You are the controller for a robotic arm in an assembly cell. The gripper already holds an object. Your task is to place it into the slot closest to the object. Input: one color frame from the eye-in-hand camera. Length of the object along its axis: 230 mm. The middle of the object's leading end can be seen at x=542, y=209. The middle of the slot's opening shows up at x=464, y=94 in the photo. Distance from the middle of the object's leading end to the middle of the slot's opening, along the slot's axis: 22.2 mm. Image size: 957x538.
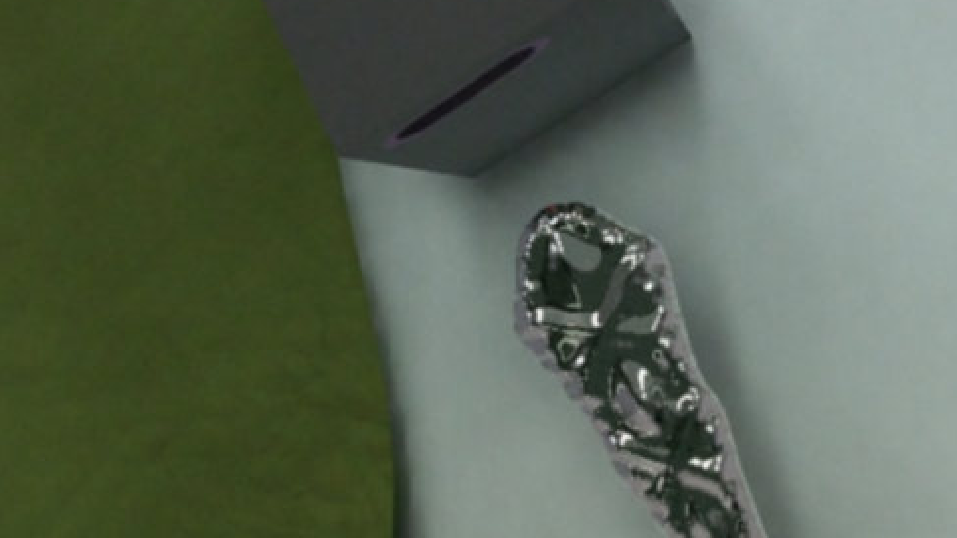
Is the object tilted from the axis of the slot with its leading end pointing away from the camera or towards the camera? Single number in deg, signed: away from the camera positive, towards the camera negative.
-1
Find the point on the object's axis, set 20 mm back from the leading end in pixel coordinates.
x=608, y=326
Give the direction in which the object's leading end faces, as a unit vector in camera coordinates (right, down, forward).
[-0.49, -0.84, 0.24]
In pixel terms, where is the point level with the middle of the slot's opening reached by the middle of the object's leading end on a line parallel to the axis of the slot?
x=477, y=88
